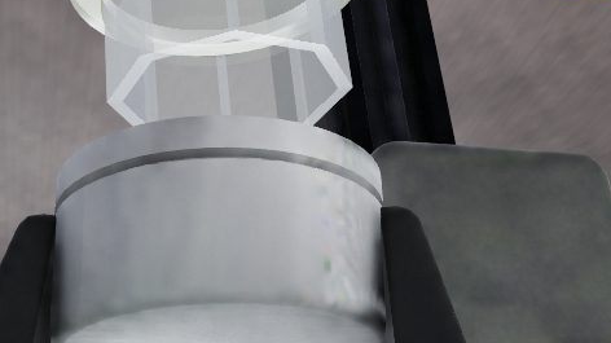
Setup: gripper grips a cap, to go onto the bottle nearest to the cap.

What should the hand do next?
Tilt the cap's tail end 4° to the right, pivoting on its leading end. Move the cap 1.8 mm to the right. Then guide it straight on.
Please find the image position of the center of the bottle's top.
(230, 94)
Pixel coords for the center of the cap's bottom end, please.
(220, 188)
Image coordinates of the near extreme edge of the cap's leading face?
(212, 115)
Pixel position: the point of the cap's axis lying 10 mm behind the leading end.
(221, 288)
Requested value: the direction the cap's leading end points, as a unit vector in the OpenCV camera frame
[-0.04, -0.87, 0.49]
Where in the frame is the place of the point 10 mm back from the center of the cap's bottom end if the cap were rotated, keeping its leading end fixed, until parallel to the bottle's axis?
(229, 288)
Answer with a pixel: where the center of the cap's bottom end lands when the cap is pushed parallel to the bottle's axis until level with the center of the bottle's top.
(212, 95)
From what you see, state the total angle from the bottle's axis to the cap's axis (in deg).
4
